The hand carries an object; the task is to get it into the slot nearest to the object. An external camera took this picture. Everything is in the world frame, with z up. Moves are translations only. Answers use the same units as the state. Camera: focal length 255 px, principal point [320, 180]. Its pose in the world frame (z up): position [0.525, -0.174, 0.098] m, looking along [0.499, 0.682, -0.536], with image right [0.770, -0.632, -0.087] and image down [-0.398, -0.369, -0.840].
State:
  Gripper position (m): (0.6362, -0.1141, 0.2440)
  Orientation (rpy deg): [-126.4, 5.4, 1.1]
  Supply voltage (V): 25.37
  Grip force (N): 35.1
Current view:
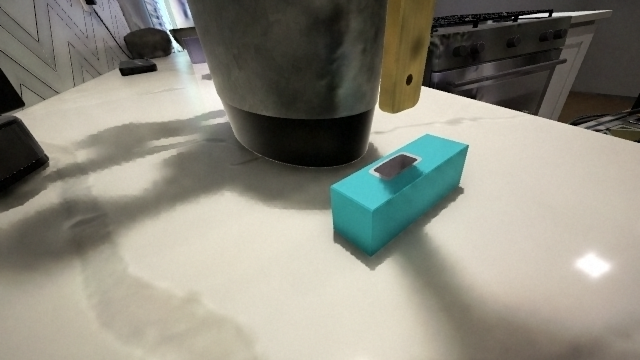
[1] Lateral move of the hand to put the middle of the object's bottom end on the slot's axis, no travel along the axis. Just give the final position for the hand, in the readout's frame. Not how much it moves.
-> (0.6359, -0.1156, 0.2440)
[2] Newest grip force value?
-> 35.1 N
